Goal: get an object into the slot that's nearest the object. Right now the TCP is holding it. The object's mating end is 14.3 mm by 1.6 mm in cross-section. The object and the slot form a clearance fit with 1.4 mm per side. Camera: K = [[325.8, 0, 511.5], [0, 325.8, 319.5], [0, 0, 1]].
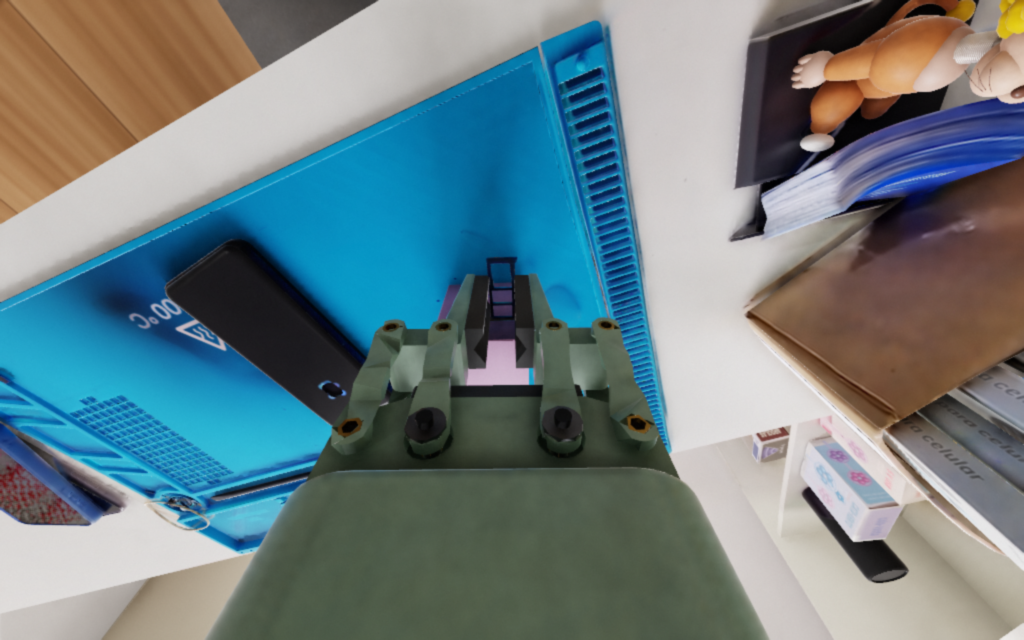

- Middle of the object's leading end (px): [503, 318]
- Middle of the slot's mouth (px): [503, 318]
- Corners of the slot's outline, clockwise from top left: [489, 317], [518, 315], [518, 319], [488, 321]
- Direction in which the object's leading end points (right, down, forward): [0.04, 0.80, 0.59]
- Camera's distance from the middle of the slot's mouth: 18.9 cm
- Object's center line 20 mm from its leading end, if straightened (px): [501, 286]
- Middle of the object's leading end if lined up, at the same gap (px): [503, 315]
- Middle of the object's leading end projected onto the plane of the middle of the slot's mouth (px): [503, 320]
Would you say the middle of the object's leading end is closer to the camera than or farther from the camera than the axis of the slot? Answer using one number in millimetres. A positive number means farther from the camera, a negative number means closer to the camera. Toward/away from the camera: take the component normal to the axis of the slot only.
-2
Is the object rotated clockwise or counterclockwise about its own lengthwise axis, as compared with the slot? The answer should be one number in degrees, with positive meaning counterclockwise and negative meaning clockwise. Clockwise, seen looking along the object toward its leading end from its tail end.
-2
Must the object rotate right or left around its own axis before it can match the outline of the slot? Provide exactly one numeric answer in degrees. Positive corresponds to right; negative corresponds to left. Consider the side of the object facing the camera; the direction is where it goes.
2
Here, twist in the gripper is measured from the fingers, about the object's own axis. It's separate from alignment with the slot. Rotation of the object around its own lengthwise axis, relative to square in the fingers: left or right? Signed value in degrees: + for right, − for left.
-1
